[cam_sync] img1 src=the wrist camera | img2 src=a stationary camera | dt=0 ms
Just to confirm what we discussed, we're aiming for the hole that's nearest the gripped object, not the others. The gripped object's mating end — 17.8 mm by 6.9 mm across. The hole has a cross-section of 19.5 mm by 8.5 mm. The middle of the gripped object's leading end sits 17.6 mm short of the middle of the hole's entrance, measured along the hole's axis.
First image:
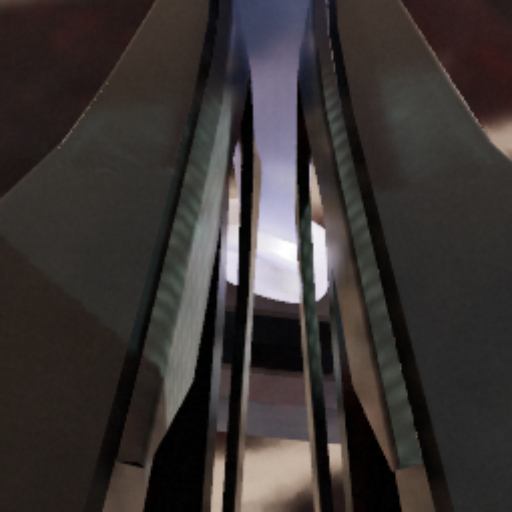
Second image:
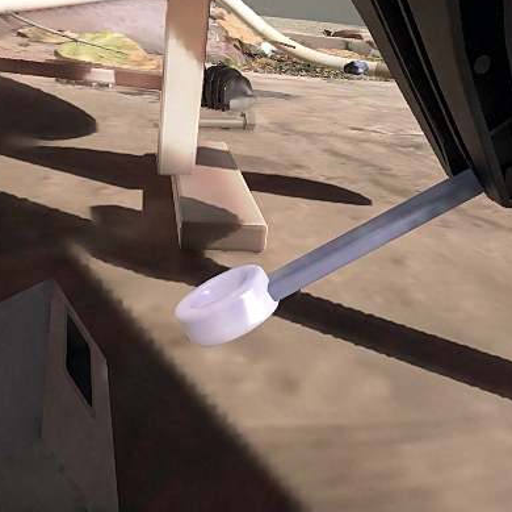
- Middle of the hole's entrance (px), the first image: (271, 342)
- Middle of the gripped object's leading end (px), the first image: (270, 275)
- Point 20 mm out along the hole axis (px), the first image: (269, 299)
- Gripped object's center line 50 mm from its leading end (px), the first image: (259, 107)
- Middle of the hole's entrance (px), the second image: (79, 357)
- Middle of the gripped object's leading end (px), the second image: (182, 328)
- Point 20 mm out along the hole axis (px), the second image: (184, 304)
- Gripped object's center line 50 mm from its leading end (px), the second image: (426, 198)
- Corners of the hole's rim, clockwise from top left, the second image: (67, 311), (90, 346), (92, 409), (65, 370)
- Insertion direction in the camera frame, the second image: [-0.89, 0.45, -0.07]
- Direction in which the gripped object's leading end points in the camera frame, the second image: [-0.88, 0.46, -0.07]
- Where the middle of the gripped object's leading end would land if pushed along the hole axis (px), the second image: (91, 374)
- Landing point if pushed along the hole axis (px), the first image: (271, 315)

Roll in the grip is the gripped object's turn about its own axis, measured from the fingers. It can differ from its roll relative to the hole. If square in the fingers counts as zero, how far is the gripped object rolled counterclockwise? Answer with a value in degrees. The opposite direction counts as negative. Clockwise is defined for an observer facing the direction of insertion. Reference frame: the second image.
-21

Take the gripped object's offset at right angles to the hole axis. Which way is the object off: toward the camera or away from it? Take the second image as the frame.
Away from the camera, 2.7 mm.

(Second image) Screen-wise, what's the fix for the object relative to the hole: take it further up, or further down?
Take it further up on the screen.

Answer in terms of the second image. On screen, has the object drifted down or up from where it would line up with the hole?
Down

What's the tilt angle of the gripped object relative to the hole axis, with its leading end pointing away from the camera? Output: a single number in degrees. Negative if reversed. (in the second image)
0

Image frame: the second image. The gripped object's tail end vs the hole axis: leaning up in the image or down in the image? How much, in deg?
Up, 1°

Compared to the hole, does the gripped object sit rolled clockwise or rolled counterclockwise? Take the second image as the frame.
Clockwise

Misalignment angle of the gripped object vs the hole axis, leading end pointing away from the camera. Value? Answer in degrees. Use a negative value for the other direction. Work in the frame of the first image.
1

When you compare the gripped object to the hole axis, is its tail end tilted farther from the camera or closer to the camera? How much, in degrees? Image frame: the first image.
Closer, 1°
